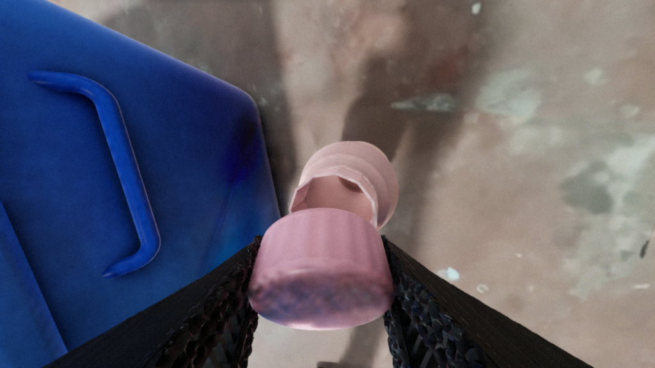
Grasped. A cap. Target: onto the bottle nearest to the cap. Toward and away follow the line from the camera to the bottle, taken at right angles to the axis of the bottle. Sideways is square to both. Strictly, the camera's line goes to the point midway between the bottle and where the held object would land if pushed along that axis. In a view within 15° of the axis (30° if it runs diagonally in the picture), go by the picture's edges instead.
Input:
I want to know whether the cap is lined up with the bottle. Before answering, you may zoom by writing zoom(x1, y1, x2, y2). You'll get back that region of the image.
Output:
zoom(200, 120, 430, 350)
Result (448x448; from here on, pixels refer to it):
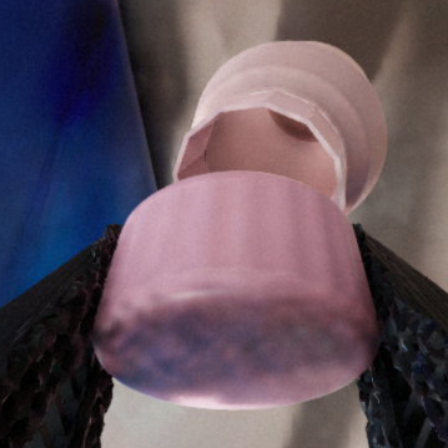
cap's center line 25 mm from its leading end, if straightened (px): x=201, y=316
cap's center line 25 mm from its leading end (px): x=237, y=361
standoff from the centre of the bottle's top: 16 mm
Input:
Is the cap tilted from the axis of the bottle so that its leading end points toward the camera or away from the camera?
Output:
toward
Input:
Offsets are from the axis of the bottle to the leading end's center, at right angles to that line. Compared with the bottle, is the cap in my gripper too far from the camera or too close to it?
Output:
It's too far from the camera.
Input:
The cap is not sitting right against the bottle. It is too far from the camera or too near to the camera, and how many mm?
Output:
Too far from the camera, by 8 mm.
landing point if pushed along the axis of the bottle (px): x=253, y=217
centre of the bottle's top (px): x=254, y=188
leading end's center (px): x=238, y=246
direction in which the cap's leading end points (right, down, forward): [-0.01, -0.61, 0.79]
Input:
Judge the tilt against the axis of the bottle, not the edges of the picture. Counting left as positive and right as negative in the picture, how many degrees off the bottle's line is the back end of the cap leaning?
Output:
-23.7°
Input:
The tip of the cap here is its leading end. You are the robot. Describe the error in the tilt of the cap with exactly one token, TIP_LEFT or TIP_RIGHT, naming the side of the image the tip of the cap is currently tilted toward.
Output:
TIP_LEFT
